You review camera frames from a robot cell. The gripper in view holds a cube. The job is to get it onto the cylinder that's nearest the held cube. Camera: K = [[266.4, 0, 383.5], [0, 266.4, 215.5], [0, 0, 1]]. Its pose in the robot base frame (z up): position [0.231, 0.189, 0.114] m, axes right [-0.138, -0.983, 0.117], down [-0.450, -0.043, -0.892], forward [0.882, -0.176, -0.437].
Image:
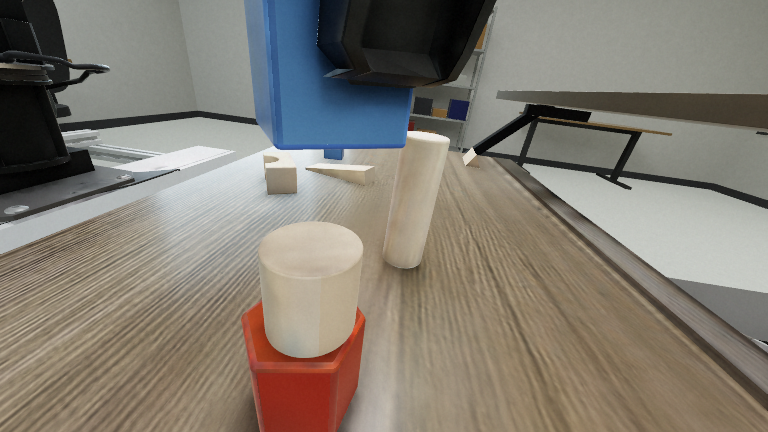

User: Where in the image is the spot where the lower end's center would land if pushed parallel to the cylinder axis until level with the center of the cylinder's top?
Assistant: (323,241)
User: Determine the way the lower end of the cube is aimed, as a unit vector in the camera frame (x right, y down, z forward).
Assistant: [-0.10, 0.89, 0.44]
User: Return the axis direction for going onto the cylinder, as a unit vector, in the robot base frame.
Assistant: [0.00, 0.00, -1.00]
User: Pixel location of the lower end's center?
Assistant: (326,135)
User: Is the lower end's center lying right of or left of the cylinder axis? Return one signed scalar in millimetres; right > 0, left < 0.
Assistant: +2.9
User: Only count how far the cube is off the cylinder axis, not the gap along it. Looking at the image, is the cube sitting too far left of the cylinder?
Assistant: No
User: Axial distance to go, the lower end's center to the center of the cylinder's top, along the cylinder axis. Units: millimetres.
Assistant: 30.3 mm
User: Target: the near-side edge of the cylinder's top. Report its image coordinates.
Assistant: (311,277)
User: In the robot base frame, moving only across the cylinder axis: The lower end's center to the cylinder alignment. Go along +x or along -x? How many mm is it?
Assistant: -x, 1.4 mm
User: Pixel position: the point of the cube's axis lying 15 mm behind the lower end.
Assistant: (326,64)
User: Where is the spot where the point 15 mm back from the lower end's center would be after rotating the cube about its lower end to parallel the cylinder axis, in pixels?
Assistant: (327,65)
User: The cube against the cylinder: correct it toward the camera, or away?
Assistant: toward the camera
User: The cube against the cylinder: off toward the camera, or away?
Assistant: away
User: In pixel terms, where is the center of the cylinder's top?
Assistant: (313,244)
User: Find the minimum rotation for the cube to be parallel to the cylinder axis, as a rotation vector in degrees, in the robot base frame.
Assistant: [1, 0, 0]
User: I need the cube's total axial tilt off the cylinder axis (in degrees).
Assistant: 1°
